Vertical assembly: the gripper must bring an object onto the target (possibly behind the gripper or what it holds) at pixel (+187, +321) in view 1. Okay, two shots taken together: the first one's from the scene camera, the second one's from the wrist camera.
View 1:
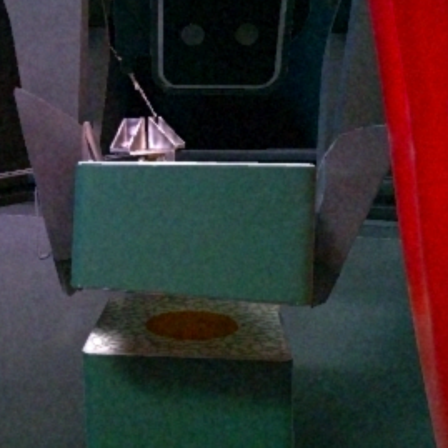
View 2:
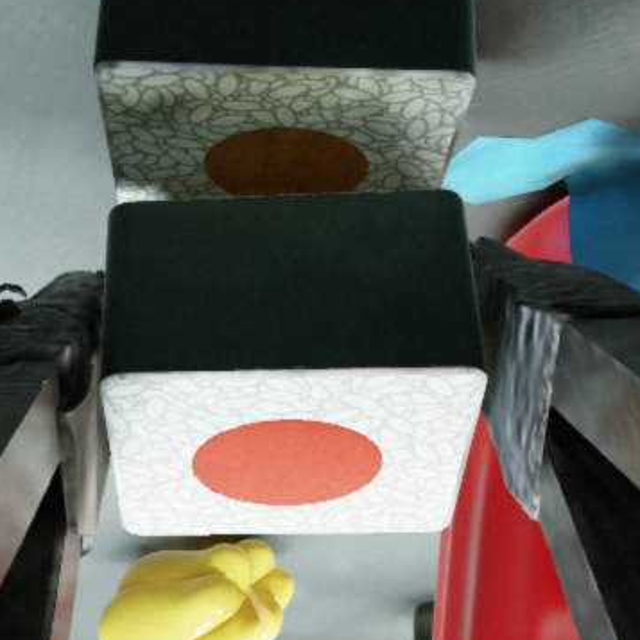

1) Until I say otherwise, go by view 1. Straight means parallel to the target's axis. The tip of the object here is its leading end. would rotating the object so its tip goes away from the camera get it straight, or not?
yes

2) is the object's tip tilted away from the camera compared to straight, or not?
no

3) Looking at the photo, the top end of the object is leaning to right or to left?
right

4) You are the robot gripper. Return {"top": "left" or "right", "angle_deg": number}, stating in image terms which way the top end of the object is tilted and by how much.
{"top": "right", "angle_deg": 5}

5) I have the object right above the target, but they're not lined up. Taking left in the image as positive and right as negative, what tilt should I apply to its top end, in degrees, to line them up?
5°

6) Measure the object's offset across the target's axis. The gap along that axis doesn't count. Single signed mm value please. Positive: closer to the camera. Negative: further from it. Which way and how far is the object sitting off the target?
12.5

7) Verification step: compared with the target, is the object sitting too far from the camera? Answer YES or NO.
NO

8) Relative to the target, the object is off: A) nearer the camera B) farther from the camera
A
